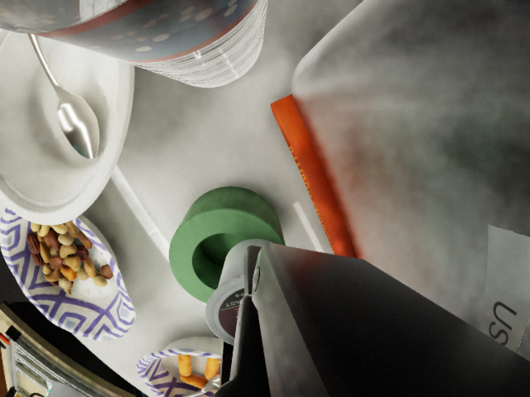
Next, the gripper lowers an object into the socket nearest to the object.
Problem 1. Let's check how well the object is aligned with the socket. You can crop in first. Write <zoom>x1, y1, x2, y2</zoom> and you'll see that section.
<zoom>140, 140, 390, 390</zoom>
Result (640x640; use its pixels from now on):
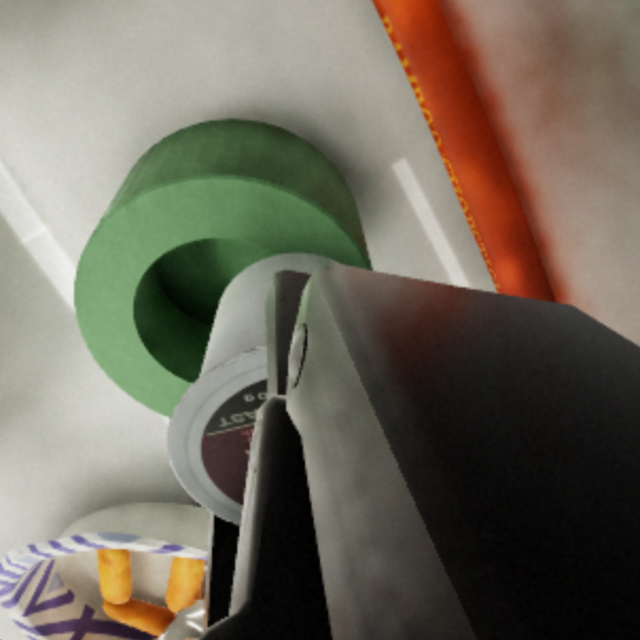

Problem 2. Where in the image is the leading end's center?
(294,318)

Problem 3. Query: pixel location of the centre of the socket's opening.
(223,319)

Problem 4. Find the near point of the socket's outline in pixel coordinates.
(226,238)

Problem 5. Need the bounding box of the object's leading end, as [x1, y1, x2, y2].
[217, 250, 371, 377]

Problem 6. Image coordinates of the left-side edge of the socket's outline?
(133,312)

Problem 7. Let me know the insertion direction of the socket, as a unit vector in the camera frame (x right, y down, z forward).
[-0.05, -0.33, 0.94]

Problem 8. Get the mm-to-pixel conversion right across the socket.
4.2

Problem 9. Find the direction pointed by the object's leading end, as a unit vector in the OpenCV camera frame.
[-0.09, -0.33, 0.94]

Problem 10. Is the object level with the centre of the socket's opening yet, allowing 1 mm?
Yes

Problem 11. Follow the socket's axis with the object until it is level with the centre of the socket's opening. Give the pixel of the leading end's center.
(294,316)

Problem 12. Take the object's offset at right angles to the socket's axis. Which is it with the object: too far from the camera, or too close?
Too close to the camera, 2.3 mm.

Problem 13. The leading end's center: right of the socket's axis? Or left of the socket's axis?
Right

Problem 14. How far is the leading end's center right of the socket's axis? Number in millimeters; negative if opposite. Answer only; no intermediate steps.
16.5
